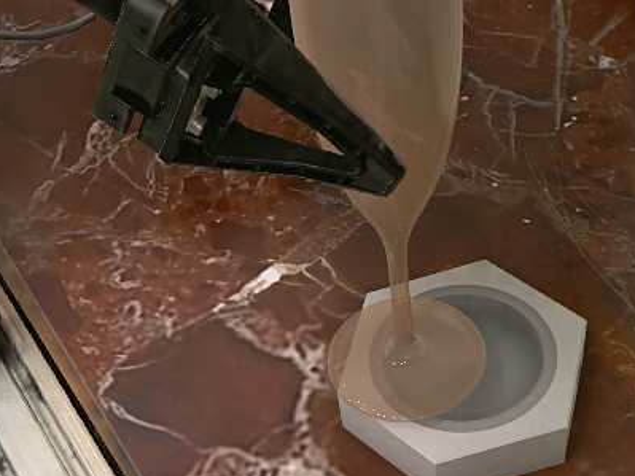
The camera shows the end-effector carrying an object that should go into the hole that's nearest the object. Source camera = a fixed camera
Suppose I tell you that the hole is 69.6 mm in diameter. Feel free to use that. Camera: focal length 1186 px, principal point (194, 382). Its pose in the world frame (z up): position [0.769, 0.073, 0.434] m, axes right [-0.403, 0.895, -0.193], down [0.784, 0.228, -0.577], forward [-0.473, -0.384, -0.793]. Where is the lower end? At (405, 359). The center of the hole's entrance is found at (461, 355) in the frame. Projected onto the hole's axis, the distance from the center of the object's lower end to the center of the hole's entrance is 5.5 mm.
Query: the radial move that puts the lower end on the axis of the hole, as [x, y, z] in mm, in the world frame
[-12.4, 21.1, 0.0]
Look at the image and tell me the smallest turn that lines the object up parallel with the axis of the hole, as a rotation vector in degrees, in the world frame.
[-1, 1, 0]
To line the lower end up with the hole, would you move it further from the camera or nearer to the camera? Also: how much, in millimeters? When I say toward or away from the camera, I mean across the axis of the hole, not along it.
4.4 mm further
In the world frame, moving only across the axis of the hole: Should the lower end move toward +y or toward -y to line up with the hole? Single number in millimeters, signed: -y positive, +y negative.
-21.1
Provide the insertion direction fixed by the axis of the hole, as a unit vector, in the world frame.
[0.00, 0.00, -1.00]
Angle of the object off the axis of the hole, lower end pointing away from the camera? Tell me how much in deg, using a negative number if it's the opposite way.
-1.4
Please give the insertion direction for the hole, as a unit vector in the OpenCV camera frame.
[0.19, 0.58, 0.79]
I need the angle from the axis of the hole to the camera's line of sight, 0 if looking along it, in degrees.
36.5
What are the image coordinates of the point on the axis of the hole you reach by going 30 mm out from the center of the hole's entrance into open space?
(460, 313)
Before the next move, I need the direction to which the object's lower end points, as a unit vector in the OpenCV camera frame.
[0.19, 0.60, 0.78]
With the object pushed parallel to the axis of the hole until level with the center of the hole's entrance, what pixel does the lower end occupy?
(406, 366)
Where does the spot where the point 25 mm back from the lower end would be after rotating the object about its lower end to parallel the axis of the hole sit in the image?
(402, 324)
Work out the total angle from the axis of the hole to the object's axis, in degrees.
1.4
